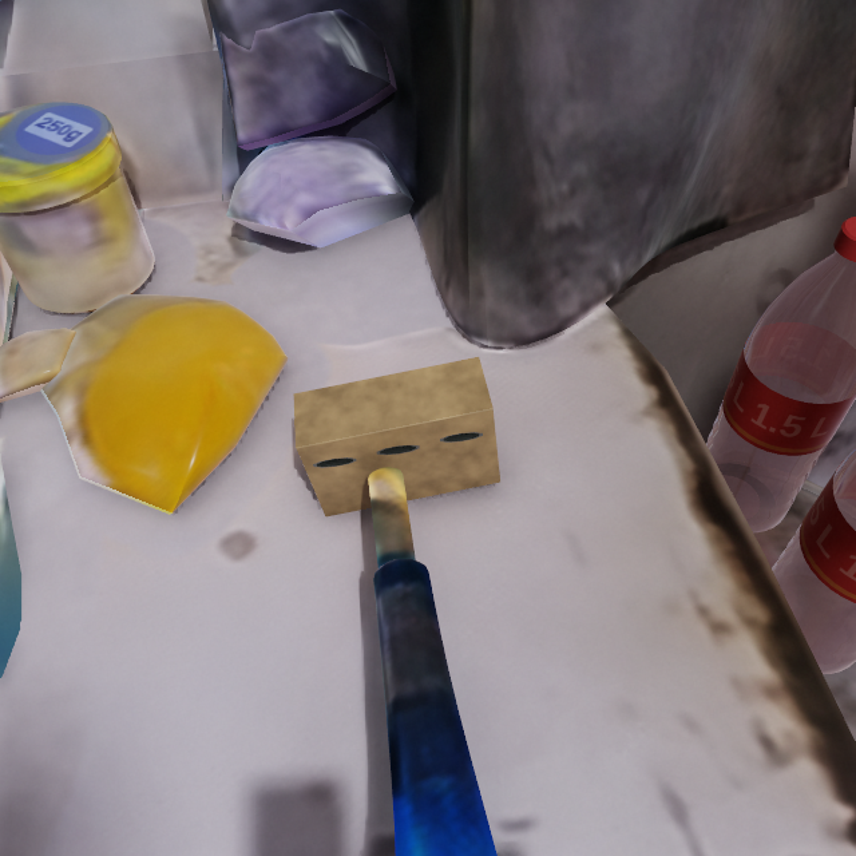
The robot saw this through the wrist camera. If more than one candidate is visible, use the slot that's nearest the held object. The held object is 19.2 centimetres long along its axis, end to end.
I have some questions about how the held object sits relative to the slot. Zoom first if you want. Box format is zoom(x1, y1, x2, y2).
zoom(290, 400, 460, 570)
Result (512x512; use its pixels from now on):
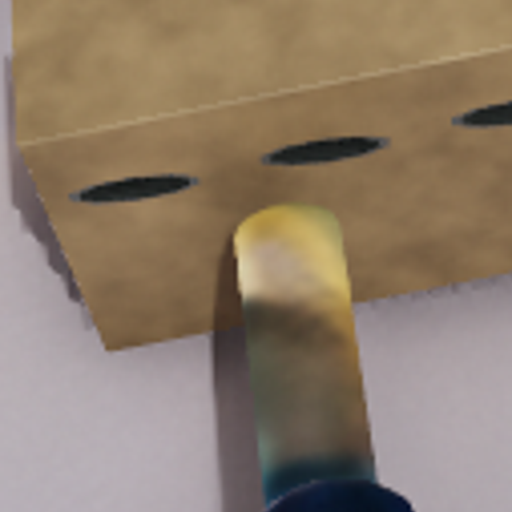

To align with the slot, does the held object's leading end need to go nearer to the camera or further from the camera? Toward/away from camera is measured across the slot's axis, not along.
Nearer

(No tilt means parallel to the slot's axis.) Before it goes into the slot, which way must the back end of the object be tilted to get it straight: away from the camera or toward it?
The back end must be tilted 9° away from the camera.

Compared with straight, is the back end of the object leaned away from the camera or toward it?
Toward the camera

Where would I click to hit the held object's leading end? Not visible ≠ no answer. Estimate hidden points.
(283, 205)

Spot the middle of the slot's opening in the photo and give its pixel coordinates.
(325, 151)

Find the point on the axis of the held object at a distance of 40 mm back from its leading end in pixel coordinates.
(316, 445)

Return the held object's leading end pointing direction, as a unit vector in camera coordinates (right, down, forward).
[-0.13, -0.63, 0.76]

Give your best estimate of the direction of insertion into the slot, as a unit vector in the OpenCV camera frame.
[-0.14, -0.75, 0.65]

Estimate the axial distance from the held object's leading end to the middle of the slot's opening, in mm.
6 mm

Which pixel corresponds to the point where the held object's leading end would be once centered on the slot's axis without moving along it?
(330, 187)
